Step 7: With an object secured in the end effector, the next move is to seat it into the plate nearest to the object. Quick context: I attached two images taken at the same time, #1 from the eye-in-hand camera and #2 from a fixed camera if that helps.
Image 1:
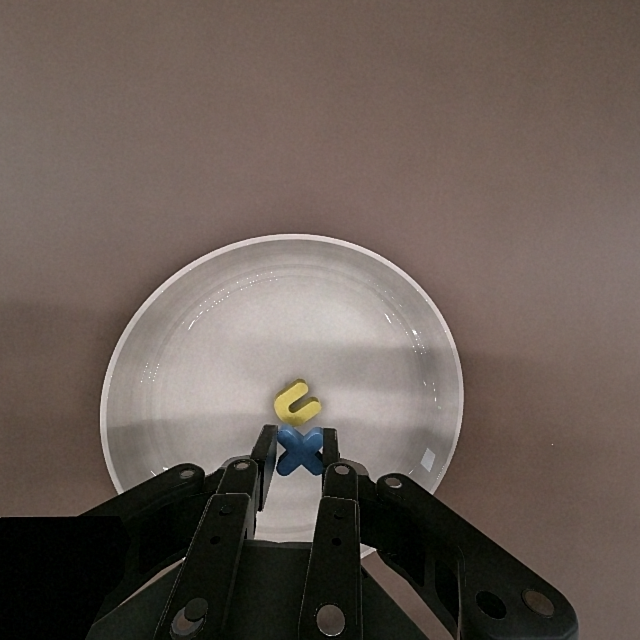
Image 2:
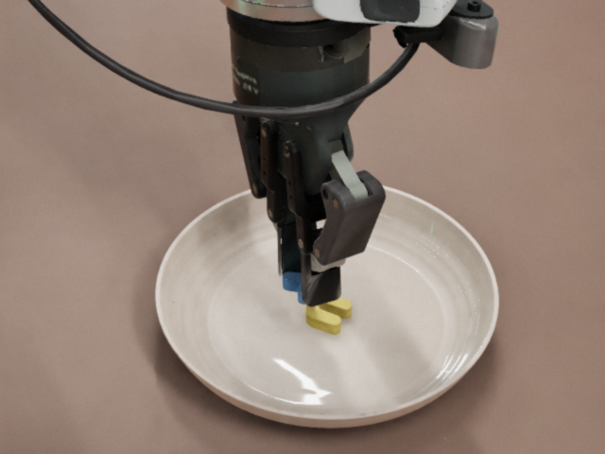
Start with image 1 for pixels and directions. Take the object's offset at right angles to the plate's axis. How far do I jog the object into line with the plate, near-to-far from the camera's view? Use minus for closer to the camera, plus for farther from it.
-12.1 mm

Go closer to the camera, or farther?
Closer.

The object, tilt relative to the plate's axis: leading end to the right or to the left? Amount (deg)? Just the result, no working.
10° right

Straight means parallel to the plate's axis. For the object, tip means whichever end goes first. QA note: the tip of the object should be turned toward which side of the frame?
Left

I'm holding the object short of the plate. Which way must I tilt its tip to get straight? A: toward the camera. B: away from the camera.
A

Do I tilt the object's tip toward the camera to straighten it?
Yes.
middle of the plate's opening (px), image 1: [300, 417]
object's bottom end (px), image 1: [302, 446]
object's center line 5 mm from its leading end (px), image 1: [301, 451]
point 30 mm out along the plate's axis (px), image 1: [306, 446]
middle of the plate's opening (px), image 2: [327, 291]
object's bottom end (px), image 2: [309, 289]
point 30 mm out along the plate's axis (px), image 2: [328, 253]
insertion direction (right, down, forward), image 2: [-0.01, 0.74, 0.67]
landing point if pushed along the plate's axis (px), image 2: [309, 299]
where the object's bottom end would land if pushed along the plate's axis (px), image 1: [300, 438]
